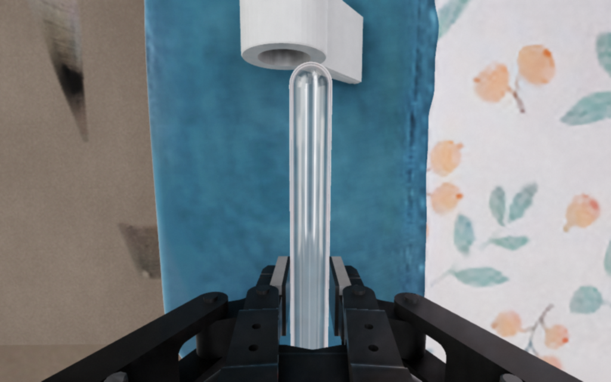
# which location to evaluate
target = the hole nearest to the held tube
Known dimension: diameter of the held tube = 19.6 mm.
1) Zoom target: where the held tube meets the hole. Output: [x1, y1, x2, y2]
[190, 0, 420, 230]
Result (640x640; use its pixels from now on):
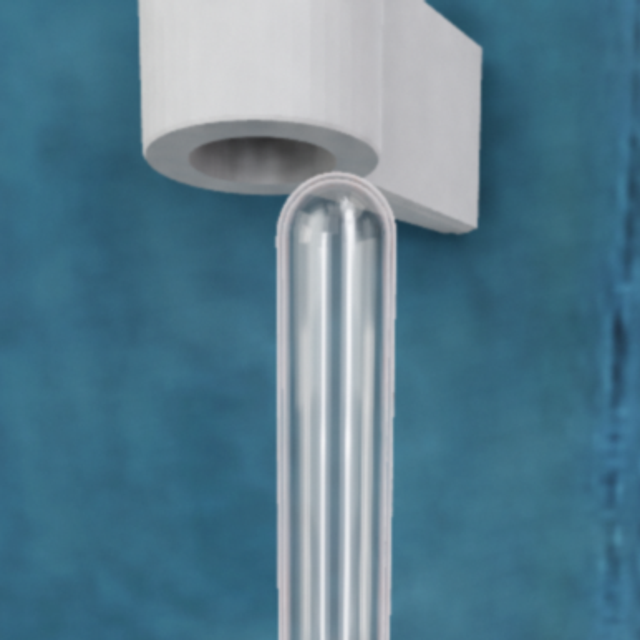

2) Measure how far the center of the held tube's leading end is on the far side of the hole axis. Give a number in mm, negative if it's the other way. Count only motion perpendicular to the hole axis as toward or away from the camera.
-2.1

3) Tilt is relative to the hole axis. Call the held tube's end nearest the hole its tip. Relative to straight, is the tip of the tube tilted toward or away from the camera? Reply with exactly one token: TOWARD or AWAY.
TOWARD

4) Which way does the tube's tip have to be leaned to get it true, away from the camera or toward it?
Away

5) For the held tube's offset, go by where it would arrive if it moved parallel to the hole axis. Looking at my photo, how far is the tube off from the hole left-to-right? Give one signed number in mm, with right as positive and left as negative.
+12.0 mm

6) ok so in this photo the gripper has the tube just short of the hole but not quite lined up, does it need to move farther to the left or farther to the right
farther to the left
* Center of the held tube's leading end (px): [336, 174]
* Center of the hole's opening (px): [262, 162]
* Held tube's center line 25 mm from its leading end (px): [335, 332]
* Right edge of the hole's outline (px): [337, 163]
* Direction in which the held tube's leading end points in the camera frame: [0.00, -0.99, -0.16]
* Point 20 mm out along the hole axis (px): [264, 288]
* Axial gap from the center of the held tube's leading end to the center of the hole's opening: 2.4 mm
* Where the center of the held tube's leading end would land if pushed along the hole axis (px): [336, 159]
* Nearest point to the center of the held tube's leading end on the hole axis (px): [263, 177]
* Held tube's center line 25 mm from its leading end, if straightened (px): [336, 332]
